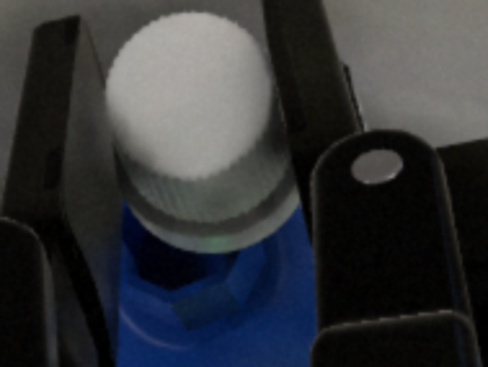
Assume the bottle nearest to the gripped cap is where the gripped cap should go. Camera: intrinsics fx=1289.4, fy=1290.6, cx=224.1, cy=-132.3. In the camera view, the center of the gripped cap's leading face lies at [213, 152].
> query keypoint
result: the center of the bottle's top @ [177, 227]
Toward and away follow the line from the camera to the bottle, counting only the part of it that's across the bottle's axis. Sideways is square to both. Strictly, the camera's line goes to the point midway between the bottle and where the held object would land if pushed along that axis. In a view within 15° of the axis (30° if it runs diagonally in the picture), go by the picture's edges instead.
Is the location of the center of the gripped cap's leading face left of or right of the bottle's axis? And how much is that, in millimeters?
Right, 8 mm

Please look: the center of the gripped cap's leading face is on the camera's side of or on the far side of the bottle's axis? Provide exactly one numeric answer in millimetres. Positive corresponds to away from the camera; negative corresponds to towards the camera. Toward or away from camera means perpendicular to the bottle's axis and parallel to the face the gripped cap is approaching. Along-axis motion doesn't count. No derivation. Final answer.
1

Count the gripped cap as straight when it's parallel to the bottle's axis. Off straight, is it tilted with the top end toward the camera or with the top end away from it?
Top toward
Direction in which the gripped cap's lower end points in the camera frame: [0.13, 0.48, 0.87]
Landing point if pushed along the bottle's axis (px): [230, 189]
